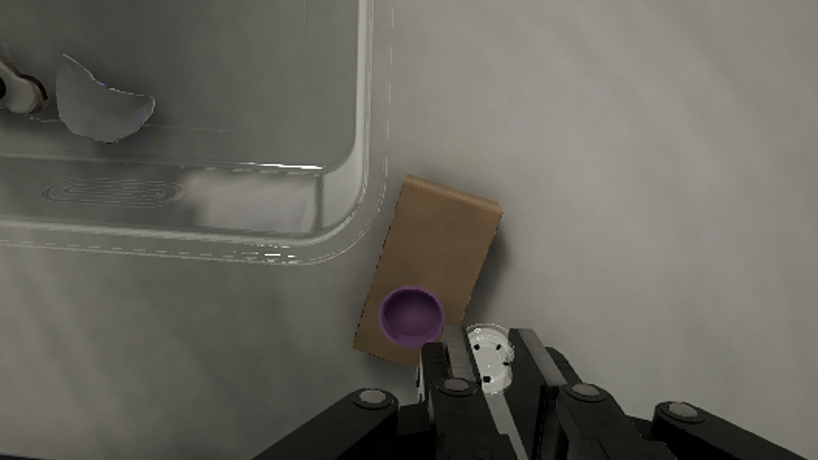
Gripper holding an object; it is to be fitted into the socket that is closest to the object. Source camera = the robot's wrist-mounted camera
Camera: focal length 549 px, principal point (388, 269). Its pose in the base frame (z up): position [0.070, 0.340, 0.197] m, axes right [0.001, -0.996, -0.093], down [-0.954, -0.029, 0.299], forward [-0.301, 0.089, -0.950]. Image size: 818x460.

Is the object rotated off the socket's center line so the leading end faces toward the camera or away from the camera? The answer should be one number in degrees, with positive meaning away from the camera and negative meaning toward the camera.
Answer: 7
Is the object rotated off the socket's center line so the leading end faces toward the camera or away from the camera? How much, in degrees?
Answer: Away, 7°
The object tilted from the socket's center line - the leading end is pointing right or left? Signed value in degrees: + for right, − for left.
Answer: 0
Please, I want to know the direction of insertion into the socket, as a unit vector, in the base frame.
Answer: [0.00, 0.00, -1.00]
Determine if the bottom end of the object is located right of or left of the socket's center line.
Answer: Right
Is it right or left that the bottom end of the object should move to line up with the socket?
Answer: Left
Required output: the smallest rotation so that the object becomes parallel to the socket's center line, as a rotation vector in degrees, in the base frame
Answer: [0, -7, 0]
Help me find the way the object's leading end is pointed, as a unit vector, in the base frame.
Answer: [-0.11, 0.00, -0.99]
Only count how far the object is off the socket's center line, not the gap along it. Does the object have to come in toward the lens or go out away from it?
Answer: in
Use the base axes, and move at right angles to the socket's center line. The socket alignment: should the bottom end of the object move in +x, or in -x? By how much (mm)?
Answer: +x, 1 mm
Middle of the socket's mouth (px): (411, 317)
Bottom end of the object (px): (484, 352)
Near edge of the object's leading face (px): (485, 322)
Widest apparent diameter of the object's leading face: 64 px
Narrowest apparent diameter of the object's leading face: 60 px
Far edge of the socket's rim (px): (412, 344)
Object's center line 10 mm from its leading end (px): (487, 364)
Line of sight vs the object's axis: 20°
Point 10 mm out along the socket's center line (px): (409, 328)
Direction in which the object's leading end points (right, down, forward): [0.09, -0.19, 0.98]
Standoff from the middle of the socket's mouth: 24 mm
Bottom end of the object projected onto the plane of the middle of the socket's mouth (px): (479, 321)
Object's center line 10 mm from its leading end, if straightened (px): (487, 368)
